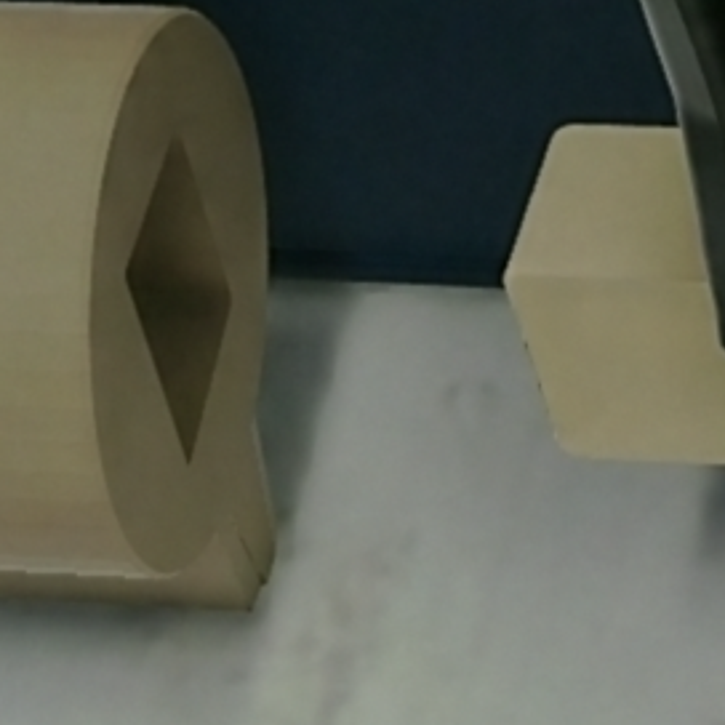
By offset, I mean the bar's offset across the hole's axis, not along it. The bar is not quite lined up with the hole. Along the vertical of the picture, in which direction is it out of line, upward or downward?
Upward

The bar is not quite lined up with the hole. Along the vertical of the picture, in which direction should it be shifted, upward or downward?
Downward

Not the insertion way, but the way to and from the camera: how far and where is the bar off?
9.8 mm too close to the camera

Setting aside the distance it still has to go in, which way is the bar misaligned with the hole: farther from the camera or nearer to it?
Nearer
